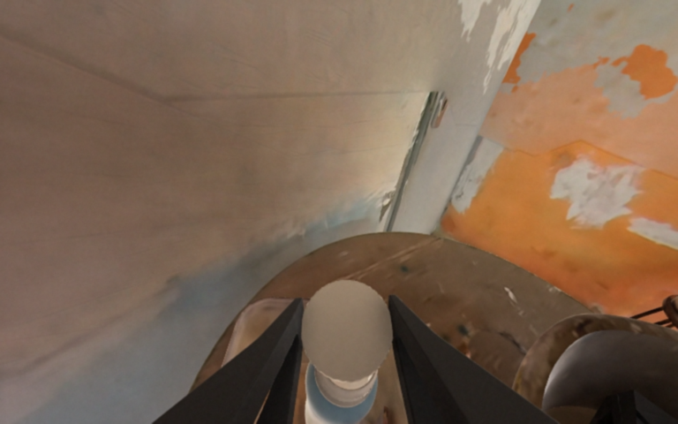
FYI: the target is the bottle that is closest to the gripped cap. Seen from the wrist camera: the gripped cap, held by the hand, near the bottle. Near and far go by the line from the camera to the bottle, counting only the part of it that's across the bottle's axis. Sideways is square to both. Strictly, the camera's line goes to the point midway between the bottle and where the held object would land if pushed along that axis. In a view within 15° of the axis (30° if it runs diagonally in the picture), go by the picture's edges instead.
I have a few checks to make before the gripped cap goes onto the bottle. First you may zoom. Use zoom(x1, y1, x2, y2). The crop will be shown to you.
zoom(270, 240, 450, 420)
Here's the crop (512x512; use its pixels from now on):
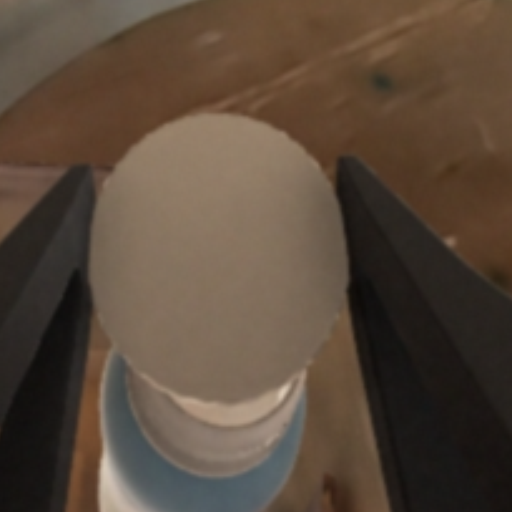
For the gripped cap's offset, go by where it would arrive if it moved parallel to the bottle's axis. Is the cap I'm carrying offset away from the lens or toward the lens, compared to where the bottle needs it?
It's offset toward the lens.
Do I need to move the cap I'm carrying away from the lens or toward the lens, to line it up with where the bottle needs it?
I need to move it away from the lens.
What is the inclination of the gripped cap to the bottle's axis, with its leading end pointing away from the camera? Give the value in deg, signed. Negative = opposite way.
16
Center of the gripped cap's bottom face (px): (218, 257)
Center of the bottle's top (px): (224, 329)
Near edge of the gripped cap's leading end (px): (175, 397)
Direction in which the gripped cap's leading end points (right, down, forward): [0.05, 0.62, 0.78]
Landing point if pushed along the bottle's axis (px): (197, 333)
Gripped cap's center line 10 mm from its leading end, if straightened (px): (226, 229)
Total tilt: 16 degrees
